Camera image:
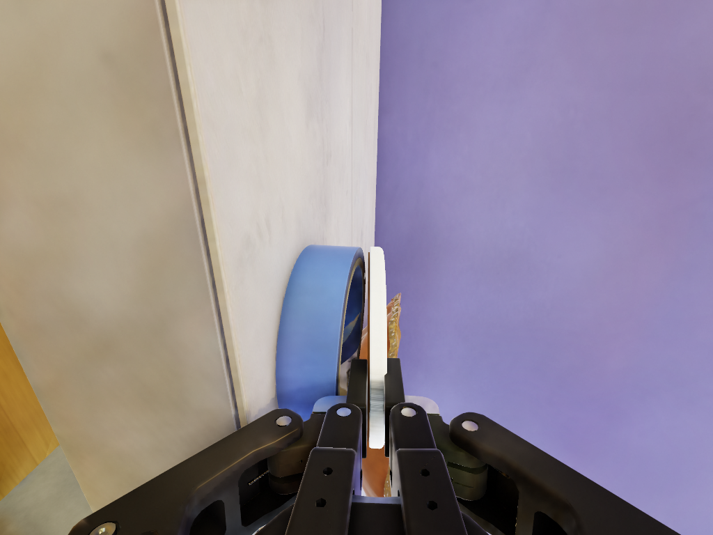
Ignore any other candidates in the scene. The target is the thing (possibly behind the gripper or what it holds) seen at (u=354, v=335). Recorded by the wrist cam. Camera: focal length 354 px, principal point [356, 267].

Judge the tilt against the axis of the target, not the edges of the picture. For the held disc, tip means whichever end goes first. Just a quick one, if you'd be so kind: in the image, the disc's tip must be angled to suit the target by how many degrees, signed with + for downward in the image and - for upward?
-5°
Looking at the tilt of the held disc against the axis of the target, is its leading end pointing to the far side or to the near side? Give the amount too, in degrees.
Near side, 5°
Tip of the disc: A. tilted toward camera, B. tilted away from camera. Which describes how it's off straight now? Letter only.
A
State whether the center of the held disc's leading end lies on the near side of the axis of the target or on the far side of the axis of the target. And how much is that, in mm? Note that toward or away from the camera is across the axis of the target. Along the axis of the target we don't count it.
Unclear from this view: somewhere between 6.0 mm to the near side and 12.0 mm to the far side. A closer look or another angle would help.
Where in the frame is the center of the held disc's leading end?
[367, 341]
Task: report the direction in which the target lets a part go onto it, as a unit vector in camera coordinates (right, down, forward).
[-0.99, -0.07, 0.13]
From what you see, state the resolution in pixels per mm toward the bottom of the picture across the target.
1.9
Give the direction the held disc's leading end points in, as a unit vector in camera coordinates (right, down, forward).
[-1.00, 0.00, 0.03]
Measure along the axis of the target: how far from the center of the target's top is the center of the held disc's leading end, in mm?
6.6 mm
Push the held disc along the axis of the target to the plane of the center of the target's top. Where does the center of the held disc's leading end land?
[355, 340]
